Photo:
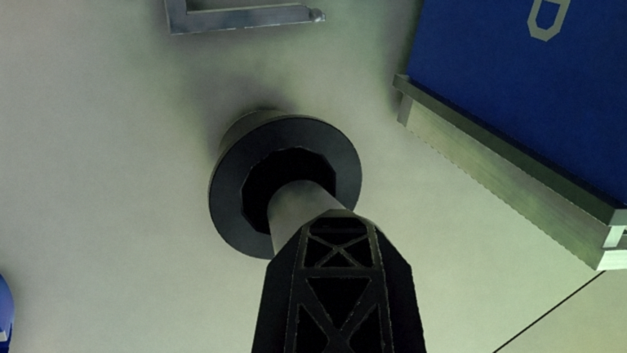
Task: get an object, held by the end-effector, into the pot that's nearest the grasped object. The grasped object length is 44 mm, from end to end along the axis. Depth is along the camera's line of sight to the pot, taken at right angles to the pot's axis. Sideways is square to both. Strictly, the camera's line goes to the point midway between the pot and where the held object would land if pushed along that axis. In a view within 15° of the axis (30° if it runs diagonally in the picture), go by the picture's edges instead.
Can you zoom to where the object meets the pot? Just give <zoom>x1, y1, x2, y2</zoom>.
<zoom>200, 140, 370, 310</zoom>
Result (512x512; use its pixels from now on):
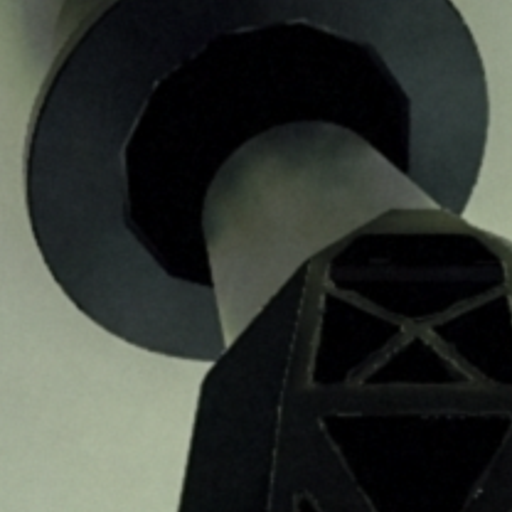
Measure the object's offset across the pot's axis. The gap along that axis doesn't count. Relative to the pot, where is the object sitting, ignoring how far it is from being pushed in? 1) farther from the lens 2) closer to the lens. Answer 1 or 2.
1
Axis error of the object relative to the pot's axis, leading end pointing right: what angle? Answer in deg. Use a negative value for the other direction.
2
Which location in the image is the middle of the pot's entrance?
(269, 161)
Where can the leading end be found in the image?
(295, 205)
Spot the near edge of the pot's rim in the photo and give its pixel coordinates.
(198, 52)
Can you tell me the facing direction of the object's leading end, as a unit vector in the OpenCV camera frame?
[-0.30, -0.44, 0.84]
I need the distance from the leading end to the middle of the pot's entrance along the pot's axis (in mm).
2
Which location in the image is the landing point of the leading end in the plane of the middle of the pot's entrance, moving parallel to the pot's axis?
(290, 197)
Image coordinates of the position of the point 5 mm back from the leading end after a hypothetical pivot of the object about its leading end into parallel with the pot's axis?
(311, 229)
